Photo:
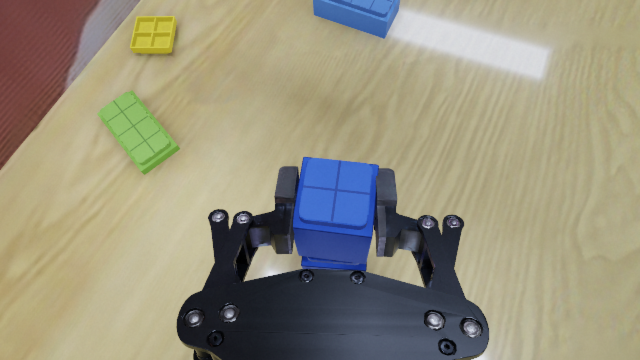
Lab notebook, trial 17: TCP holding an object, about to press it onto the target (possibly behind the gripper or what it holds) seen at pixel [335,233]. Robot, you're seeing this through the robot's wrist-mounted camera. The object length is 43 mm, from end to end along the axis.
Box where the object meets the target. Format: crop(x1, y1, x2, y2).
crop(280, 180, 410, 310)
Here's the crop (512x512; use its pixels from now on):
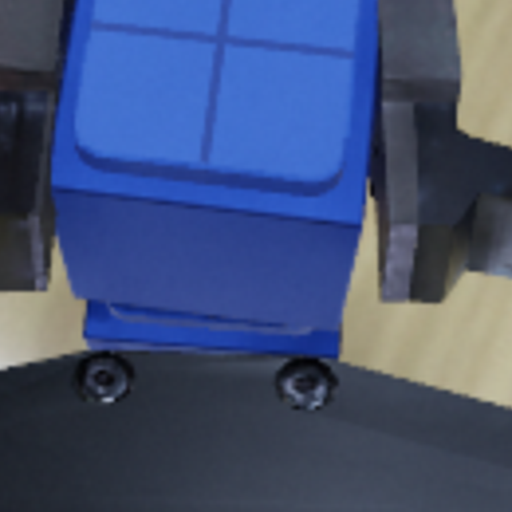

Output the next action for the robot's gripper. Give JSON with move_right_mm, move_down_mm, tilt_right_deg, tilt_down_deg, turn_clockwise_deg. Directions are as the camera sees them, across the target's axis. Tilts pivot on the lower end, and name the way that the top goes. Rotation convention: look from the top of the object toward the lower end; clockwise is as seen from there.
{"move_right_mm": -0.1, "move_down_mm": 2.3, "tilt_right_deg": 0, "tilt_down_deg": 4, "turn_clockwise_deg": -3}

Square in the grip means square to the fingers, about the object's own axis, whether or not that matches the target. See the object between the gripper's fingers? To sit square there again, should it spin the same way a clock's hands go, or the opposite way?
It should spin the opposite way to a clock's hands, by 6°.

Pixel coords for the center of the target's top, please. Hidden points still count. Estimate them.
(220, 212)

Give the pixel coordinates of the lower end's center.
(221, 187)

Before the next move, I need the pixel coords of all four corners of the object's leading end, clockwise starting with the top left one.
(111, 53), (363, 82), (339, 332), (70, 297)

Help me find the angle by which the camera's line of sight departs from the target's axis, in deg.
14

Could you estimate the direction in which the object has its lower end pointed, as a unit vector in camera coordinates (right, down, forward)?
[0.03, 0.43, 0.90]

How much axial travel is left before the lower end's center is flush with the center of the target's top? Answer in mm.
Can't tell exactly from nearly end-on: about 0 to 20 mm. A side view would settle it.

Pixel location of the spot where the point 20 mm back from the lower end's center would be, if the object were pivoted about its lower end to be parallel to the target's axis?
(220, 139)

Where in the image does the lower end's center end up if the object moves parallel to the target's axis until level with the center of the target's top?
(221, 194)

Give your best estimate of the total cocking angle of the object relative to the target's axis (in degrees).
4
